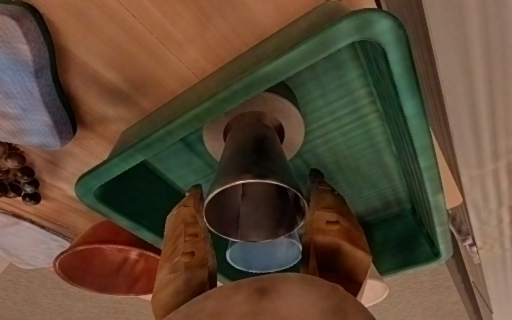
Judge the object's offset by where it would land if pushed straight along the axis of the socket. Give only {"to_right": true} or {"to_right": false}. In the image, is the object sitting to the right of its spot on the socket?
{"to_right": false}
